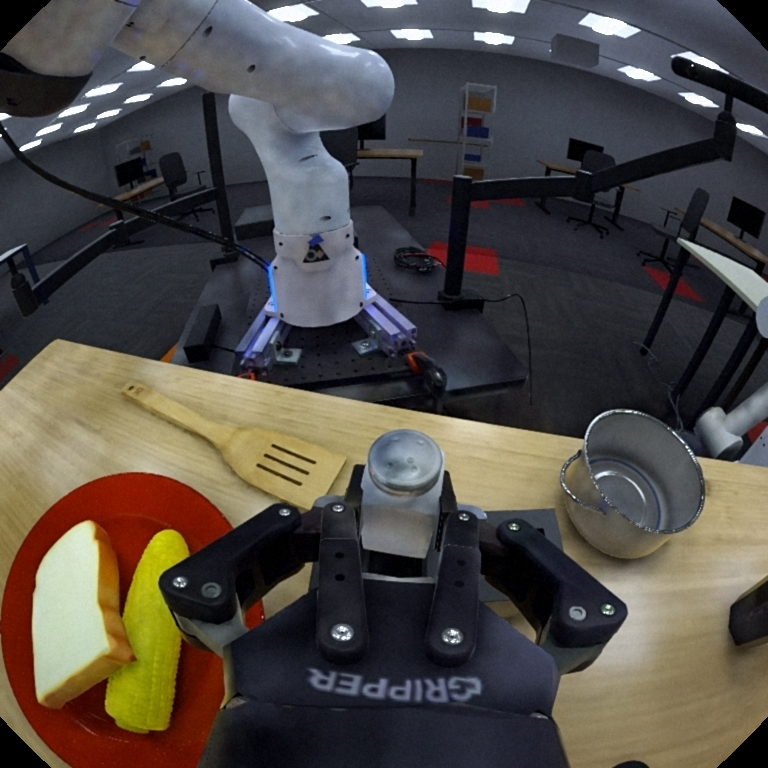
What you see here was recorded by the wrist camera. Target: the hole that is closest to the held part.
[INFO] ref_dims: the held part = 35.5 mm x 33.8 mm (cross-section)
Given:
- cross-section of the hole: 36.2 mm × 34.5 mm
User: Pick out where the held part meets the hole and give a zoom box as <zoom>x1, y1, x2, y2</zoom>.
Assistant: <zoom>280, 420, 520, 660</zoom>
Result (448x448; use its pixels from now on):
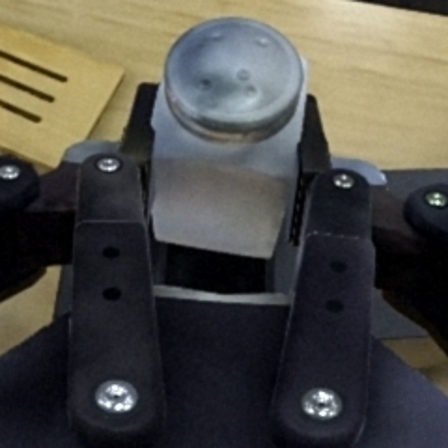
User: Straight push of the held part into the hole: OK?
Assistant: Not yet. Turn the held part 7 degrees counterclockwise, as seen from its tail end. Shift the held part 17 mm closer to the camera. Then push it straight in.
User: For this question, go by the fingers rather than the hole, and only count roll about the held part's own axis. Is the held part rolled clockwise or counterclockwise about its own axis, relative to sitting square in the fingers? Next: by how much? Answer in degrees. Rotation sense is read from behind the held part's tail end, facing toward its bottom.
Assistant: clockwise, 7 degrees
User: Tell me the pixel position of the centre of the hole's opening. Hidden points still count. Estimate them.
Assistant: (216, 257)
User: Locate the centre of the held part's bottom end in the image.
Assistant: (222, 197)
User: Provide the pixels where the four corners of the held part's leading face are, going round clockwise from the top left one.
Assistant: (179, 139), (285, 156), (270, 260), (154, 240)
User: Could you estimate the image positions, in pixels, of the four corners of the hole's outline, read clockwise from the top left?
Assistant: (164, 201), (275, 206), (274, 316), (153, 310)
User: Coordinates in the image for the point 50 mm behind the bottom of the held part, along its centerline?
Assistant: (230, 108)
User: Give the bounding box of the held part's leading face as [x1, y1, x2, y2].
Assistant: [154, 139, 285, 260]
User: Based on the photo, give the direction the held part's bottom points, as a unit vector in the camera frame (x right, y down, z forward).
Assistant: [0.00, 0.75, 0.66]
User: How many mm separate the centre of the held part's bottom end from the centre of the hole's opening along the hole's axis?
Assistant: 8 mm
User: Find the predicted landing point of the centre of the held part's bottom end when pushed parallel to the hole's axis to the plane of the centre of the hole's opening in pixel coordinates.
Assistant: (222, 208)
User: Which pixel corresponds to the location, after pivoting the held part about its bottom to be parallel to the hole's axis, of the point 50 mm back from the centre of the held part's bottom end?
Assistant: (230, 107)
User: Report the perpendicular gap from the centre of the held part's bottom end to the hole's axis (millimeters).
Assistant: 17 mm
